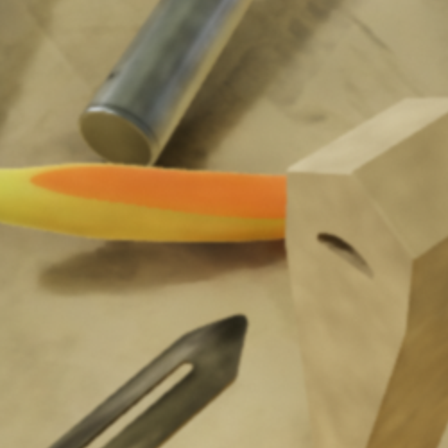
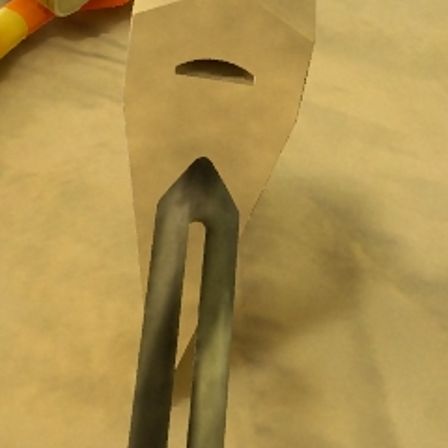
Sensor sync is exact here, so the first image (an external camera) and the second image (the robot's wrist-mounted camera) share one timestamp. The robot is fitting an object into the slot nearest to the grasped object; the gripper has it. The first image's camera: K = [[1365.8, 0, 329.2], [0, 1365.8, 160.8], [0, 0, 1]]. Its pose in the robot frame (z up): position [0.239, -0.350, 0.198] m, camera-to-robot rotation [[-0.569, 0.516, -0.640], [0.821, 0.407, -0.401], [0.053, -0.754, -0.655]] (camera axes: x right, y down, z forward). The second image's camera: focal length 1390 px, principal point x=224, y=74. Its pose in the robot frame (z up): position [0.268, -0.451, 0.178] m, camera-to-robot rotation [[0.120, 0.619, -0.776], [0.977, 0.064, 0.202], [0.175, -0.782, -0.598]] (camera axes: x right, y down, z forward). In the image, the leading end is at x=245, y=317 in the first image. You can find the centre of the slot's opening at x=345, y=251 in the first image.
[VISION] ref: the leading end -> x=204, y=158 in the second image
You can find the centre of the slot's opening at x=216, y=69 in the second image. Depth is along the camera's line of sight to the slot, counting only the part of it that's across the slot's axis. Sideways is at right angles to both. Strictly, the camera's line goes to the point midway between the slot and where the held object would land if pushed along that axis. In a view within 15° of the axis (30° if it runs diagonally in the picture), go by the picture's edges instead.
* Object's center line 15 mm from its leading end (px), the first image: x=156, y=396
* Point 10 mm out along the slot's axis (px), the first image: x=290, y=287
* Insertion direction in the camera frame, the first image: [0.71, -0.43, 0.55]
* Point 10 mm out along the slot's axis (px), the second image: x=210, y=117
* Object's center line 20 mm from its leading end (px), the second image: x=187, y=302
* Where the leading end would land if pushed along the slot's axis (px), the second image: x=214, y=71
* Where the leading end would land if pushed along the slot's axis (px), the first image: x=344, y=252
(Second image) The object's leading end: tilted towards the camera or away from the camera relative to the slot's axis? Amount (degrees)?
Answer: 12.4° towards
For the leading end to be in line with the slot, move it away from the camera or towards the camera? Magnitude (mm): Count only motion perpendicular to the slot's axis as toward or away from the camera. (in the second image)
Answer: 0.3 mm towards
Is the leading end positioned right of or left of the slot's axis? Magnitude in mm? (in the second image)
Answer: 0.2 mm left
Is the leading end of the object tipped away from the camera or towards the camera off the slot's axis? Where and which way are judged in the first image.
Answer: Towards
